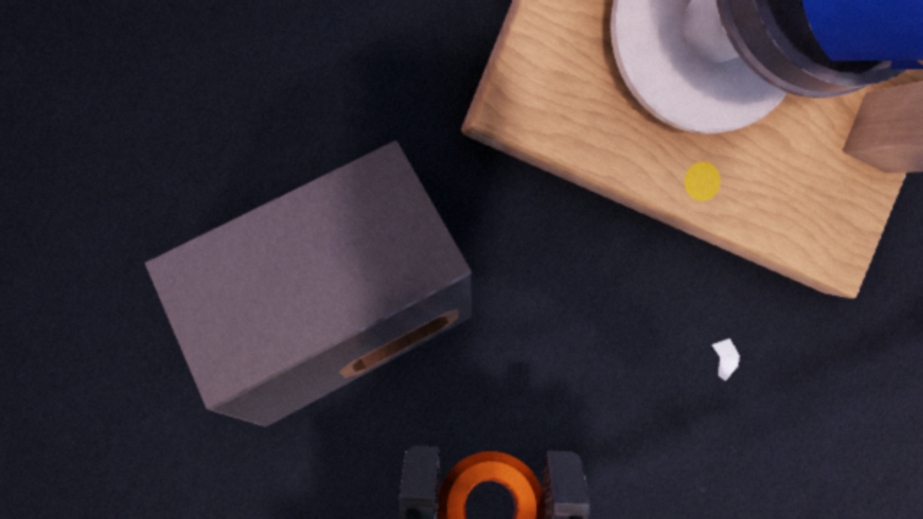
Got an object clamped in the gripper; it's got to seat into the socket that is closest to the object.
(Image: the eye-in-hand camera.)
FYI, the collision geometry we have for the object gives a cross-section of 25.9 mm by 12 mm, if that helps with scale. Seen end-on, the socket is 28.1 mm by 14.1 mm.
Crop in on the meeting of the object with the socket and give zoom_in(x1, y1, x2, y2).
zoom_in(270, 209, 580, 519)
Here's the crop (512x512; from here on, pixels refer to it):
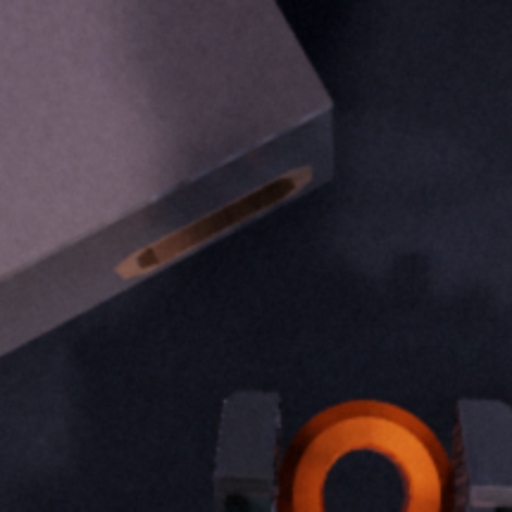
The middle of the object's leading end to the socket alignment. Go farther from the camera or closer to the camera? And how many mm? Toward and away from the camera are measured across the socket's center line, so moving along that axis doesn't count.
3 mm farther
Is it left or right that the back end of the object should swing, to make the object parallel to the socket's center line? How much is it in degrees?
0.2 degrees right
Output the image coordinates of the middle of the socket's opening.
(217, 222)
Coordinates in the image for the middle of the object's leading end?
(322, 412)
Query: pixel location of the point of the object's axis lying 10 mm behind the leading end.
(354, 474)
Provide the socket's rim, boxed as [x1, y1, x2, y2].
[135, 175, 294, 268]
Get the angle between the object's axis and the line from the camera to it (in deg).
88.1
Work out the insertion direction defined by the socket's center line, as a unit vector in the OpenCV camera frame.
[-0.48, -0.84, 0.27]
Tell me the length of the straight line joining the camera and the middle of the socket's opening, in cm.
19.1 cm
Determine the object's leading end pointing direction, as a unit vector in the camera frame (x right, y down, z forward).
[-0.47, -0.84, 0.27]
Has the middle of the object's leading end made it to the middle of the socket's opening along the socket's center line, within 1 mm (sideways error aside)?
no
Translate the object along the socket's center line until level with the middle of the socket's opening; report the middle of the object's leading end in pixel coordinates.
(220, 217)
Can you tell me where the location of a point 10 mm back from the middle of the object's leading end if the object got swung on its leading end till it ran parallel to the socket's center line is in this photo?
(355, 474)
